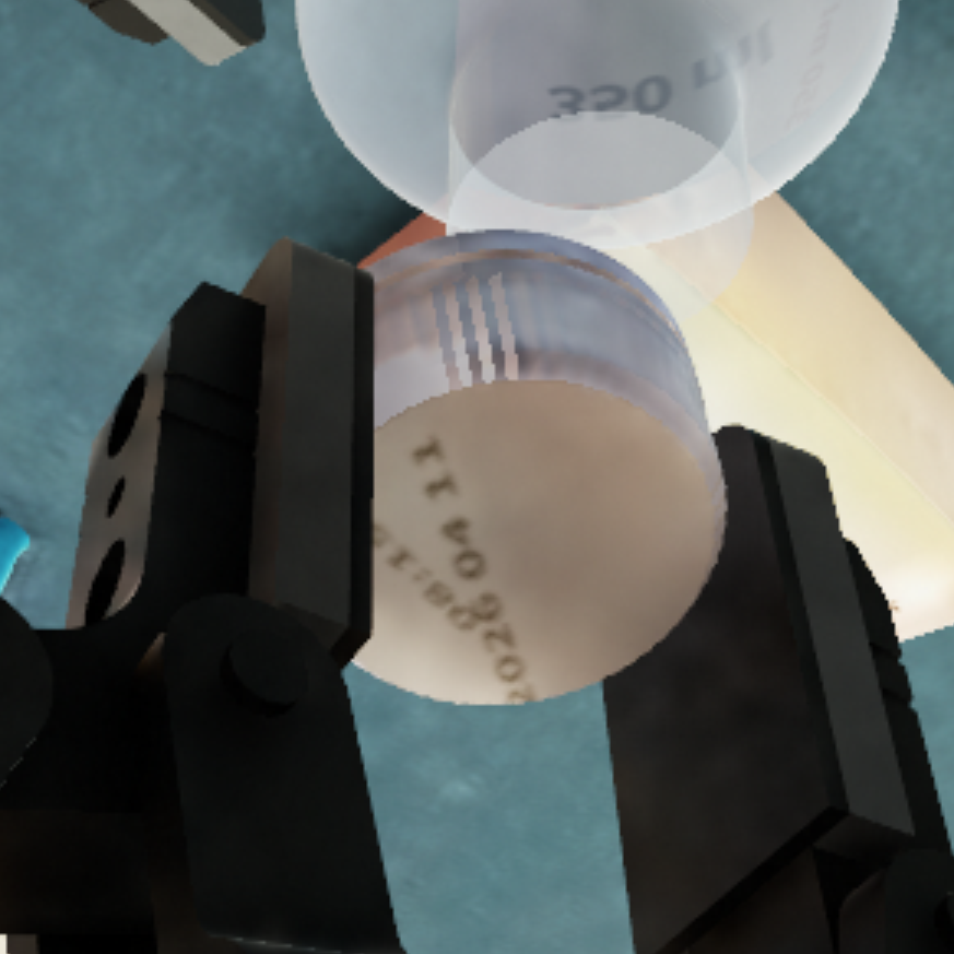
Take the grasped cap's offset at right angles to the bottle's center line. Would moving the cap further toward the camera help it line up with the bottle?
Yes
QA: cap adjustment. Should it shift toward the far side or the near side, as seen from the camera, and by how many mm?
Near side, 2 mm
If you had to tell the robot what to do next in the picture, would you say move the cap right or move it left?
I'd say move it right.
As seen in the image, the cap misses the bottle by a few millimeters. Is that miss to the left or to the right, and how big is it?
To the left, 10 mm
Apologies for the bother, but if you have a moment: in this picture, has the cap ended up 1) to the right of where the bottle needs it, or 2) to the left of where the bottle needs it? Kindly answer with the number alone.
2
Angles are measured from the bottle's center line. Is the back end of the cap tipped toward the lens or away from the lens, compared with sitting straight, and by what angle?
Toward the lens, 9°
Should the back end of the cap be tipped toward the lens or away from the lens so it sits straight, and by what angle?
Away from the lens, 9°
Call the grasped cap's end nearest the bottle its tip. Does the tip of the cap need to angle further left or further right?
Further right
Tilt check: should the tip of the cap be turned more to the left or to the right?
right
